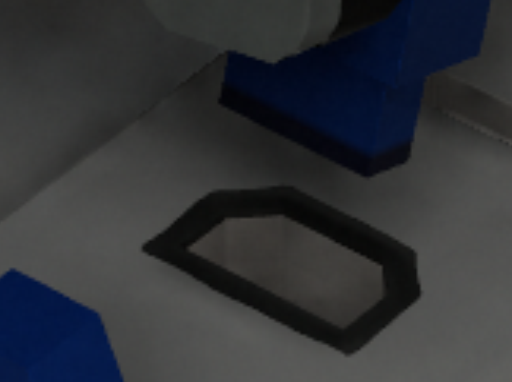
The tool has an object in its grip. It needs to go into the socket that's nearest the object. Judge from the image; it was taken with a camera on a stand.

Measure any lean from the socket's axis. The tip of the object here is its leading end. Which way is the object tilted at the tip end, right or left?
Left
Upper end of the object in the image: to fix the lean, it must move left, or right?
left
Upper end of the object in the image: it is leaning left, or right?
right
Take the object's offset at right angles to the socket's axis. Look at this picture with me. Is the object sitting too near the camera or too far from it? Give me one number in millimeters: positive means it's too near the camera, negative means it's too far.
+1.4 mm
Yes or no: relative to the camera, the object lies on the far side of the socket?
No
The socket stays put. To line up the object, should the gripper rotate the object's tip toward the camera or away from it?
Rotate the tip 13° away from the camera.
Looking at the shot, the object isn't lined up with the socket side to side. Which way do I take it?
Left
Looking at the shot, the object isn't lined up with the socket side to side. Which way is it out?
Right
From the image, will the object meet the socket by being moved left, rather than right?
Yes
